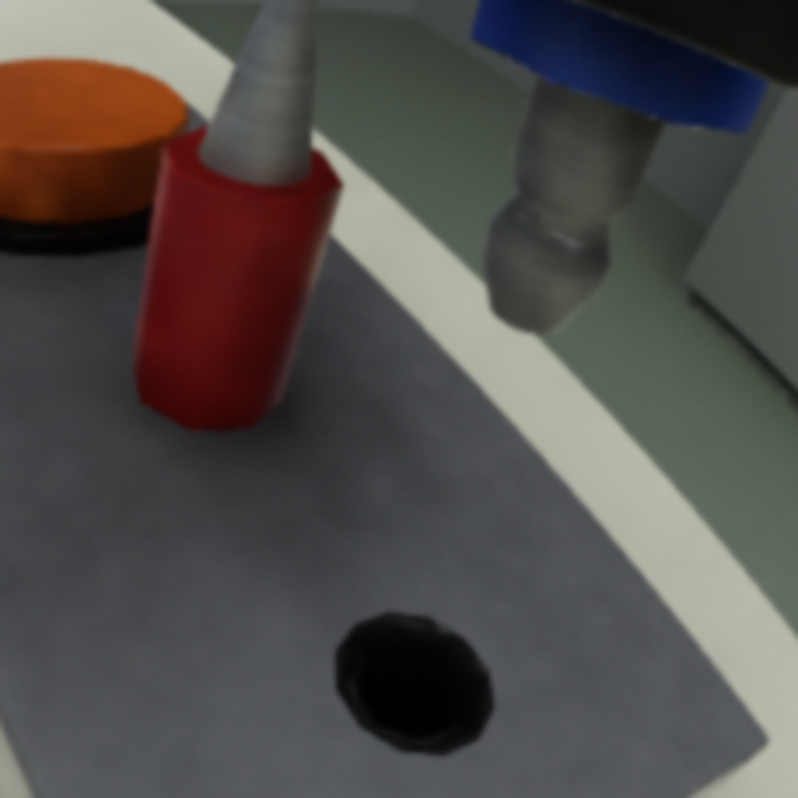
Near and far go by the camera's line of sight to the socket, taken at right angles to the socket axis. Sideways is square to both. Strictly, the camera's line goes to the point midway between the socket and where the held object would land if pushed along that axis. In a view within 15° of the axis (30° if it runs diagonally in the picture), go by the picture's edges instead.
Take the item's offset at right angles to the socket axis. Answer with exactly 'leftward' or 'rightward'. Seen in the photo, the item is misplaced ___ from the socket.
leftward

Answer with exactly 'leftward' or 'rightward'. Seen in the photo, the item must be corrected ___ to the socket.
rightward

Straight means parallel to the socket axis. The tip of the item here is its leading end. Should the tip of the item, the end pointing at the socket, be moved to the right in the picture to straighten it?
No

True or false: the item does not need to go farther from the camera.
True

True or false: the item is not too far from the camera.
False
